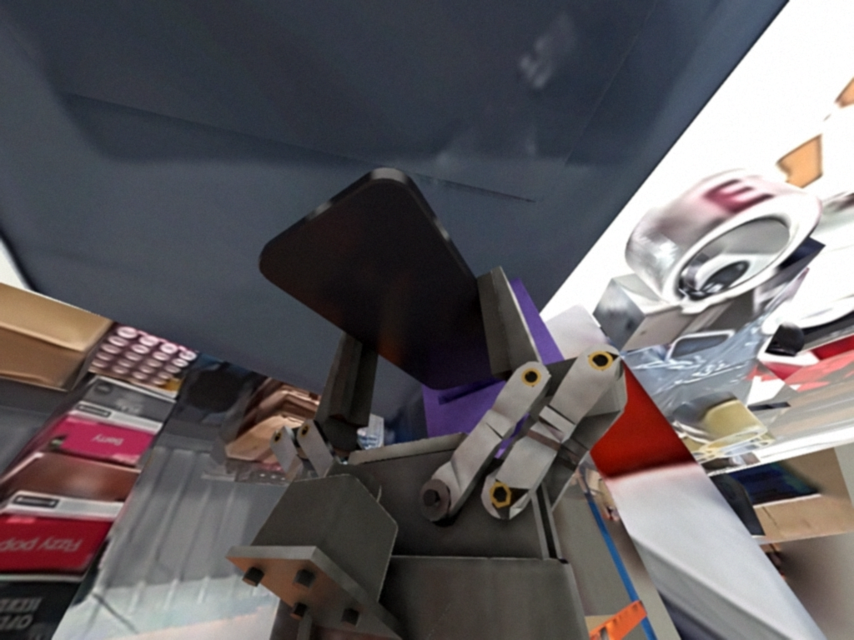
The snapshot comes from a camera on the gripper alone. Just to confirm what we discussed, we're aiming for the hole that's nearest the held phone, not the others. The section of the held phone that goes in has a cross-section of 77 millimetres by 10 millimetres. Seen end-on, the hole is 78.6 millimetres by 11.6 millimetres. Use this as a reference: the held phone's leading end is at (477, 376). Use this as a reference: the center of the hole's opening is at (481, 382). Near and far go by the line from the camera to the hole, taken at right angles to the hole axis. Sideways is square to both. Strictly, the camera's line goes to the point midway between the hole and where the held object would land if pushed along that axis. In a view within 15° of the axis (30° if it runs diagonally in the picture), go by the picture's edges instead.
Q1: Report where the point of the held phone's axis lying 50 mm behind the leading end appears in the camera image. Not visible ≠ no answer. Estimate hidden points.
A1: (448, 347)
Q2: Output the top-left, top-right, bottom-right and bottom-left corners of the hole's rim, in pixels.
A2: (437, 393), (526, 356), (531, 369), (439, 406)
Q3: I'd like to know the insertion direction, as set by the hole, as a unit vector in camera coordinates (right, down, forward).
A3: [0.52, 0.54, 0.66]
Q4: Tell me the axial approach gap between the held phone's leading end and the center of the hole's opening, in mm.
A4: 9 mm
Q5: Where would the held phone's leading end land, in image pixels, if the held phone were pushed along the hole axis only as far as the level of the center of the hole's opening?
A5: (482, 380)
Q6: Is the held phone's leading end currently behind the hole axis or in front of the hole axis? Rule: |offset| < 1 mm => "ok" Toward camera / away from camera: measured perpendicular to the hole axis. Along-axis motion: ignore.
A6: ok
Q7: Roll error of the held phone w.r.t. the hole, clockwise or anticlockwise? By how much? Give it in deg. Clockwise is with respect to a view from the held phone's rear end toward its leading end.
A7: Clockwise, 8°
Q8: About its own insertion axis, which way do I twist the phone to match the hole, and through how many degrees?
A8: Counterclockwise, through 8 degrees.
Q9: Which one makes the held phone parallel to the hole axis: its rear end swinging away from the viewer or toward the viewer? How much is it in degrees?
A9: Away, 2°
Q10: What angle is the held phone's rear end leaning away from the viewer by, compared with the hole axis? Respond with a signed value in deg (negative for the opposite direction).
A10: -2
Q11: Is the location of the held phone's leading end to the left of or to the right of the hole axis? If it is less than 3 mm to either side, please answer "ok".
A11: ok
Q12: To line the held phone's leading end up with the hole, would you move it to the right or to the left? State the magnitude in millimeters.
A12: Left, 2 mm
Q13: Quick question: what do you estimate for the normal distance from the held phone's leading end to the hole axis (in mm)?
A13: 2 mm
